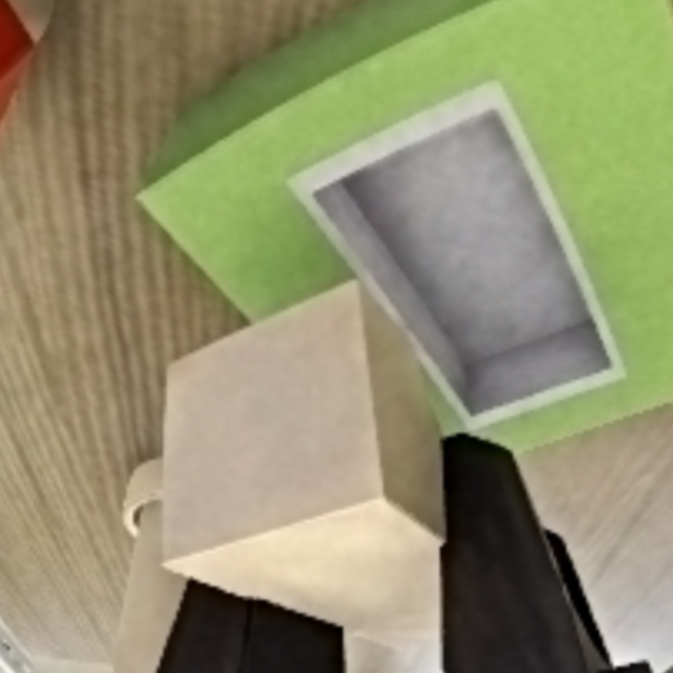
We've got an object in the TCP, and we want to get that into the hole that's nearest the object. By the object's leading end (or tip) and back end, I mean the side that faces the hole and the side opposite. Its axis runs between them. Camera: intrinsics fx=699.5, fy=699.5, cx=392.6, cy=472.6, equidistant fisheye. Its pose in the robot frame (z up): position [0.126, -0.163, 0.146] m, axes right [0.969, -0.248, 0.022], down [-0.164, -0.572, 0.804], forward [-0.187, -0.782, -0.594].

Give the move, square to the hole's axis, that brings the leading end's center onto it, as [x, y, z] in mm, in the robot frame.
[20.8, -5.9, 0.0]

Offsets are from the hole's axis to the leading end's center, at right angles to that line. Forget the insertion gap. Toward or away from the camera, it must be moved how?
Away from the camera

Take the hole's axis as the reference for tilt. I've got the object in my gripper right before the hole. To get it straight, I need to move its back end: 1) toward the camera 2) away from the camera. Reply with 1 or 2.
1

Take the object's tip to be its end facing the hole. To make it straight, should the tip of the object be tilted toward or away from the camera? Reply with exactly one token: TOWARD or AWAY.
AWAY

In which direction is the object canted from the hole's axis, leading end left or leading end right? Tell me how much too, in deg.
3.8° left

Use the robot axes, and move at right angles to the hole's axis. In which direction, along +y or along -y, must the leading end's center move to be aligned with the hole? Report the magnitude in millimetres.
6 mm -y

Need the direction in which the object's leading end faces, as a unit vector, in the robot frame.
[-0.04, 0.19, -0.98]
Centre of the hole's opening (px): x=482, y=287
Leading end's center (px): x=371, y=424
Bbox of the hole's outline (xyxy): [310, 106, 612, 417]
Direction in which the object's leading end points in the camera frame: [-0.11, -0.89, 0.44]
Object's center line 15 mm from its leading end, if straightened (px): x=371, y=503
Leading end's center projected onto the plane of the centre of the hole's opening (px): x=371, y=286
